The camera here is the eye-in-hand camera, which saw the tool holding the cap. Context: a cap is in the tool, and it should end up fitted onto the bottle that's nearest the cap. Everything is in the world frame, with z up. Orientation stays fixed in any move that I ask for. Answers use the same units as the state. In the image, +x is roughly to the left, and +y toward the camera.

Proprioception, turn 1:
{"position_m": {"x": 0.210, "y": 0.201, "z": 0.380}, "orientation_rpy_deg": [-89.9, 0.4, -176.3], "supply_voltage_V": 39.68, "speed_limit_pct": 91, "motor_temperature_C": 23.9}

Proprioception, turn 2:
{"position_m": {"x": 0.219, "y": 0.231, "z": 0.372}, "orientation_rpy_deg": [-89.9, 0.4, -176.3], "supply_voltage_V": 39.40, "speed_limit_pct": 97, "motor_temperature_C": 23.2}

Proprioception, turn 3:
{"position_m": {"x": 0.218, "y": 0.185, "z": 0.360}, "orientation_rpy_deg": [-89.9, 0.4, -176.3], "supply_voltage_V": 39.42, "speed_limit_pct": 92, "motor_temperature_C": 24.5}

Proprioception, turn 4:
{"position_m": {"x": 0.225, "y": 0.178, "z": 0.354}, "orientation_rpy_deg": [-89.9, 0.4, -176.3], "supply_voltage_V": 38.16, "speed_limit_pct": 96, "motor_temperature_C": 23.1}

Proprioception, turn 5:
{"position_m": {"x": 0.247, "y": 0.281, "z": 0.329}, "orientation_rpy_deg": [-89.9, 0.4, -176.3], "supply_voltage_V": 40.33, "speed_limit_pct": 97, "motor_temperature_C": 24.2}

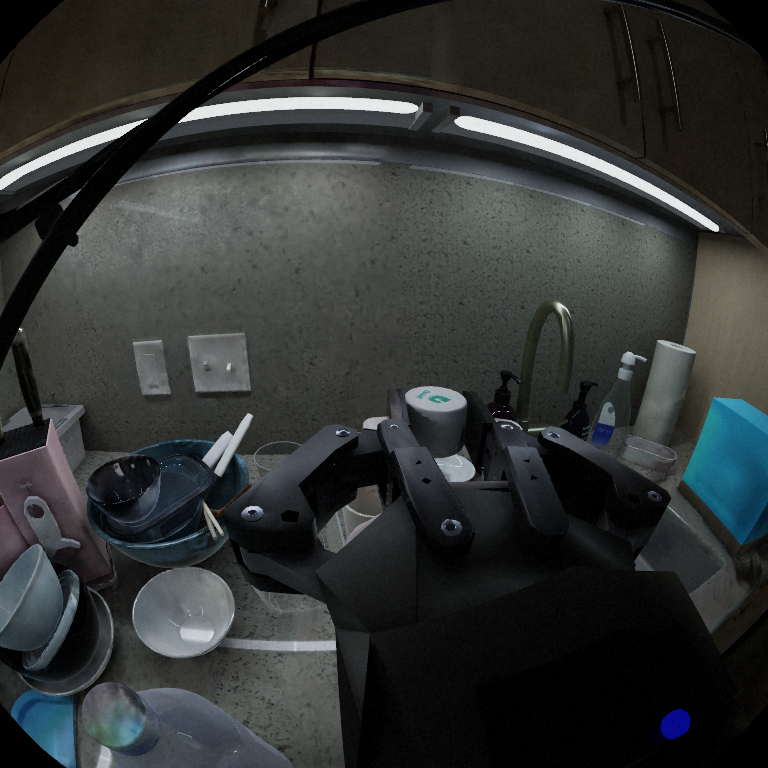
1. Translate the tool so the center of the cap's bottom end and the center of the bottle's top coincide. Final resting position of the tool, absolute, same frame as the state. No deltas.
{"x": 0.248, "y": 0.293, "z": 0.313}
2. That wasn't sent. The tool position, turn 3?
{"x": 0.218, "y": 0.185, "z": 0.360}
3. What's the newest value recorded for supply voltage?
40.33 V
